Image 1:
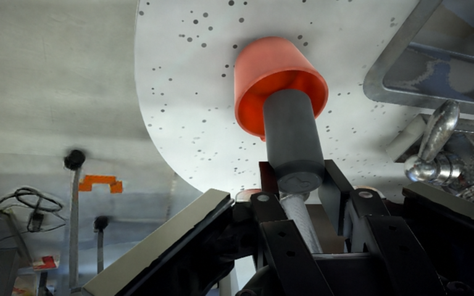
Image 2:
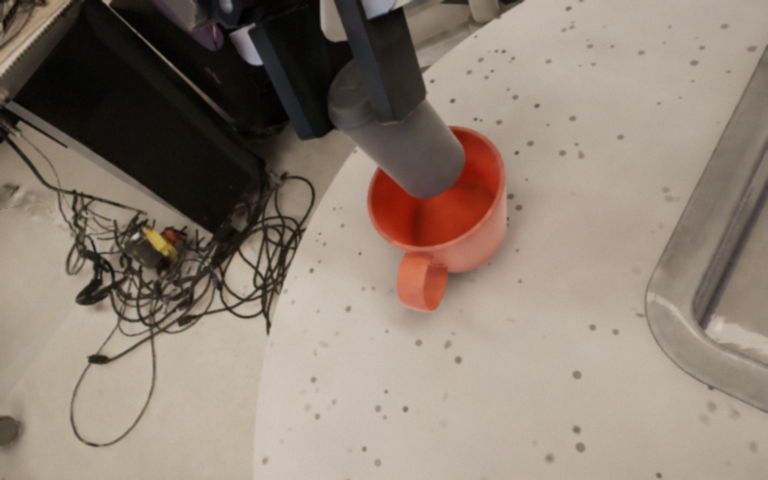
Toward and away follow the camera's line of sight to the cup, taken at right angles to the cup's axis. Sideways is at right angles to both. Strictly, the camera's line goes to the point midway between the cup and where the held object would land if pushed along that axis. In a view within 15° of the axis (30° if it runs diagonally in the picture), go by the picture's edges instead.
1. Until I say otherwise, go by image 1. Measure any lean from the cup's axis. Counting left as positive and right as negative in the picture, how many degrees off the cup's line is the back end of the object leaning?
9°
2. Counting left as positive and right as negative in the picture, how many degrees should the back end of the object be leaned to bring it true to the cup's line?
-9°
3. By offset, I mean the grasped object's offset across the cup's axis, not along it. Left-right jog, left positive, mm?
2.8 mm
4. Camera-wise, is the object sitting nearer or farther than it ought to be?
nearer
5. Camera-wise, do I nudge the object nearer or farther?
farther
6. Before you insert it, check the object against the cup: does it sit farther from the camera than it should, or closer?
Closer
